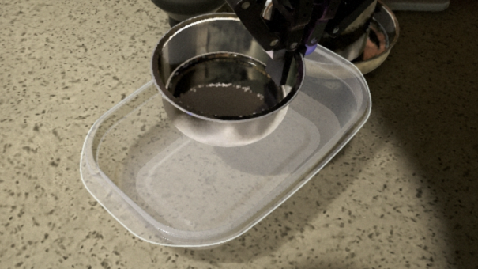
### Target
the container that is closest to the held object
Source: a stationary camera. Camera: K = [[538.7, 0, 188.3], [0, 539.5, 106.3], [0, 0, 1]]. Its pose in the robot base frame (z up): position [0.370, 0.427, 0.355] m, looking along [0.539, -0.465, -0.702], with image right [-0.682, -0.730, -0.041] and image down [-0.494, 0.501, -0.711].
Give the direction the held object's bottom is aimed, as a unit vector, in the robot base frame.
[0.11, -0.04, -0.99]
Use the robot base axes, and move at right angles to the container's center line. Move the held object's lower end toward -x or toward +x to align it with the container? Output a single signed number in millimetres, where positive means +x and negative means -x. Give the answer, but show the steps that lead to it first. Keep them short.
Move to the right ≈ 5.5 mm, along [-0.73, -0.69, 0.00]
Move further from the camera ≈ -6.5 mm, along [0.69, -0.73, 0.00]
x: 5.5 × -0.73 + -6.5 × 0.69 = -8.5 mm
Answer: -8.5
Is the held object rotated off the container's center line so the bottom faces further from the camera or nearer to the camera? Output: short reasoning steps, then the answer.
Bottom at (224, 100)
30 mm back along its center line: (226, 74)
If it were straight, that would be at (224, 71)
The difference has a component of 2.8 px nearer to the camera
At about 0.89 px/mm, that's 2.8 / 0.89 = 3.1 mm
Its tail end leans asin(3.1 / 30) = 6° that way, so its bottom points further from the camera
Answer: further
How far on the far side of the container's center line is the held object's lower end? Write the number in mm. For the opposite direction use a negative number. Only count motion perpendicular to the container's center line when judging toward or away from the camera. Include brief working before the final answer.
Bottom at (224, 100), container at (231, 113)
Gap along the axis ≈ 8.2 mm
Pushed straight in, it lands at (224, 107)
Its miss has a component of 5.9 px further from the camera
Scale that way ≈ 0.9 px/mm
Offset = 5.9 / 0.9 = 6.6 mm
Answer: 6.6
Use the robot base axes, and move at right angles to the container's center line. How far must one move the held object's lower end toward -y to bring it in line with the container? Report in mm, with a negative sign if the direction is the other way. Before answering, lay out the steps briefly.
Move to the right ≈ 5.5 mm, along [-0.73, -0.69, 0.00]
Move further from the camera ≈ -6.5 mm, along [0.69, -0.73, 0.00]
y: 5.5 × -0.69 + -6.5 × -0.73 = 1.0 mm
Answer: -1.0
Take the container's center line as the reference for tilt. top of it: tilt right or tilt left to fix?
left
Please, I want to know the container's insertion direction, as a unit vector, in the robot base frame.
[0.00, 0.00, -1.00]
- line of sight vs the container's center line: 45°
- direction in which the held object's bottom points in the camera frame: [0.00, 0.63, 0.77]
